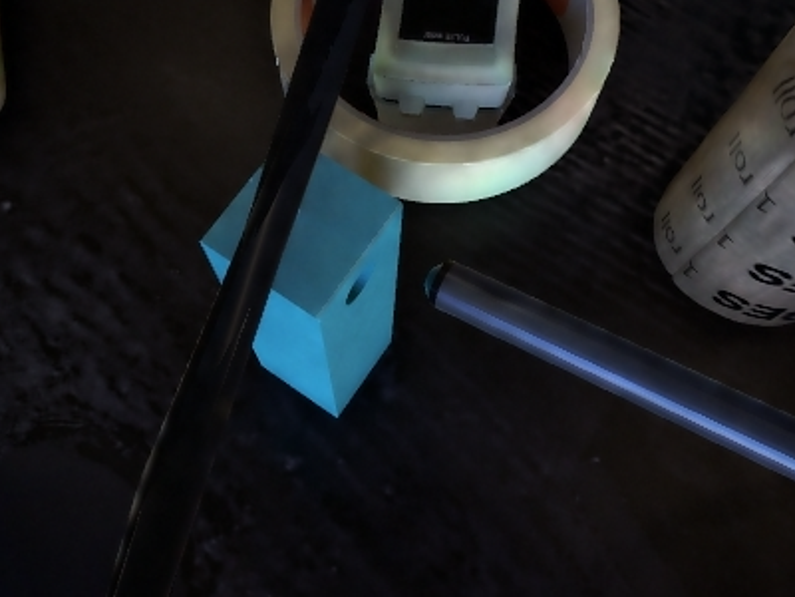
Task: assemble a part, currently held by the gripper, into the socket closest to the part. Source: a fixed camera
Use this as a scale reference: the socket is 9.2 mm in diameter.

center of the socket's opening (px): (360, 283)
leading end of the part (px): (427, 276)
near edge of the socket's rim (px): (355, 281)
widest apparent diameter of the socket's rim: 51 px
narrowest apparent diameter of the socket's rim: 10 px
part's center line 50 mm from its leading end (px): (723, 414)
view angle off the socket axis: 78.3°
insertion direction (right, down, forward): [-0.81, -0.53, 0.24]
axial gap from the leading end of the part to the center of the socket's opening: 9.9 mm
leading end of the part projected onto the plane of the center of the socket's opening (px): (379, 246)
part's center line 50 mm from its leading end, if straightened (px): (698, 445)
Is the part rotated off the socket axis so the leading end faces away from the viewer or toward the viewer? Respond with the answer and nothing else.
away
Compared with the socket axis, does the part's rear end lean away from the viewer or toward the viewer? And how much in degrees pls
toward, 6.5°
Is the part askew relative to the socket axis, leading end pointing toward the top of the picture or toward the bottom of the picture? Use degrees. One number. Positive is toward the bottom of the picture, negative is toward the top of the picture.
6.6
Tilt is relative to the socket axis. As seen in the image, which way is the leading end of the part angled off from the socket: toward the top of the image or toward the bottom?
bottom
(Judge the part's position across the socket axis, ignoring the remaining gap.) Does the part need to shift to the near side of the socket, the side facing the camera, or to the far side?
far
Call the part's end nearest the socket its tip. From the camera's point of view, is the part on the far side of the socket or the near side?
The near side
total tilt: 9.3°
